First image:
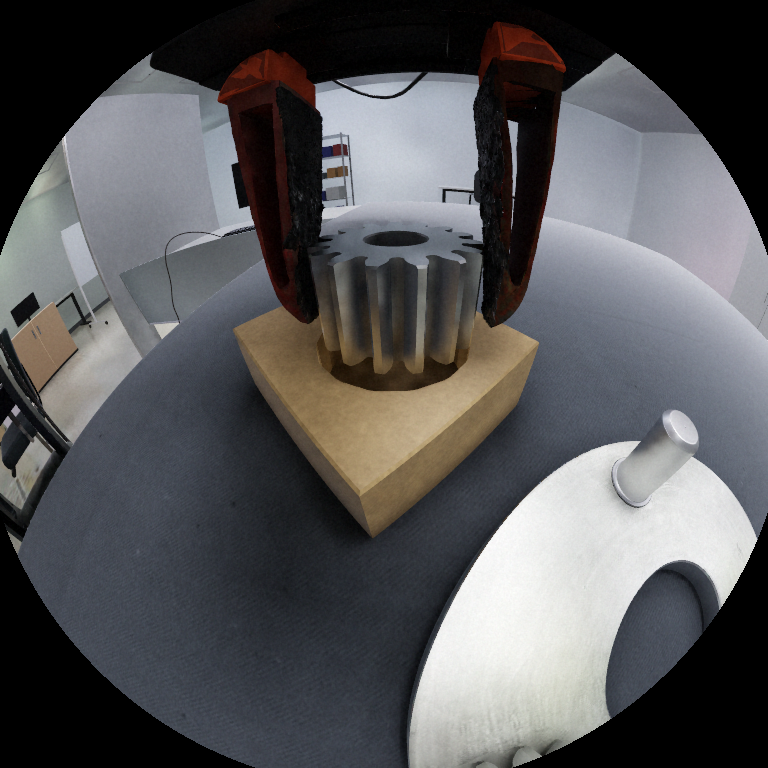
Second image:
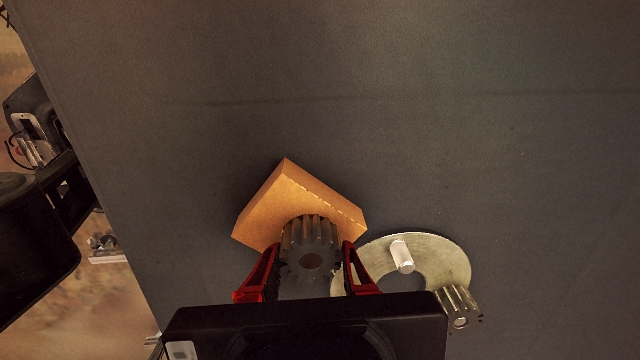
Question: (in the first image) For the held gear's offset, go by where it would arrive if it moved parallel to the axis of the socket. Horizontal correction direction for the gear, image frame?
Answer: left
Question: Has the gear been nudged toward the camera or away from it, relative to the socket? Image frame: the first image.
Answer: Away from it
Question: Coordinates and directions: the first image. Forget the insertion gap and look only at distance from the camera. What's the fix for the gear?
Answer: Move it toward the camera.
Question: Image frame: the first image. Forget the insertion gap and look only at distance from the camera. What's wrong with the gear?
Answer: Too far from the camera.
